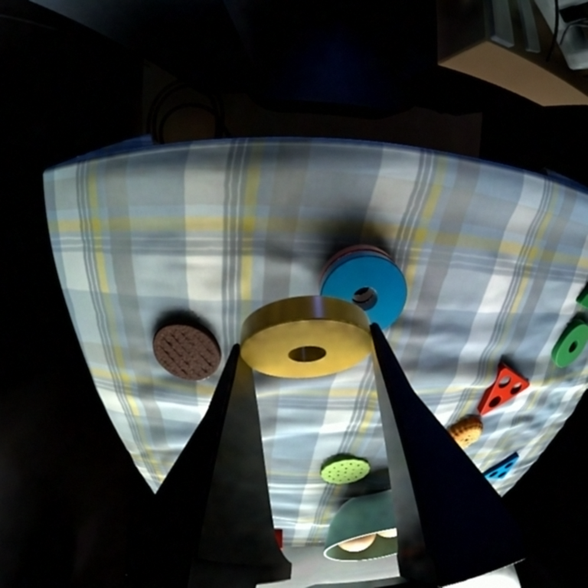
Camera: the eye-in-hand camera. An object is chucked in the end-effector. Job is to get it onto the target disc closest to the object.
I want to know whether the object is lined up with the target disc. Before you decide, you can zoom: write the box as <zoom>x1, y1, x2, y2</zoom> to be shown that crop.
<zoom>100, 190, 430, 520</zoom>
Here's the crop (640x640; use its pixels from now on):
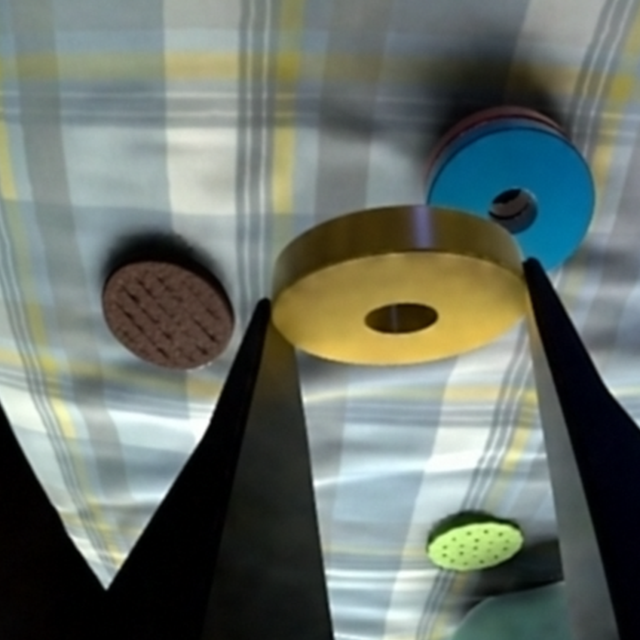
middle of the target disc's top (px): (513, 211)
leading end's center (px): (397, 277)
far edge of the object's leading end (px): (430, 323)
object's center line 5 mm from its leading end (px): (399, 301)
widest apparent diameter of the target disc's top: 174 px
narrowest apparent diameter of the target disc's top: 153 px
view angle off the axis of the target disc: 30.0 degrees
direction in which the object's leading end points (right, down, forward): [-0.05, -0.80, 0.59]
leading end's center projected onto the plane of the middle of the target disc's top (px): (390, 183)
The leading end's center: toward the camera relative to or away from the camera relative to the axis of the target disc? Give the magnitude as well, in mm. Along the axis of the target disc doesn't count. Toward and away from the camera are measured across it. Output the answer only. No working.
toward, 17.7 mm
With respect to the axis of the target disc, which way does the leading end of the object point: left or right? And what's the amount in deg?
right, 6.6 degrees
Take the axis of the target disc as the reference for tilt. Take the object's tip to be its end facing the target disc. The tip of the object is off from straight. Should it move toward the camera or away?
away
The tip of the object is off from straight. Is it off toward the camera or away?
toward
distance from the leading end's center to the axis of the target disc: 32.5 mm
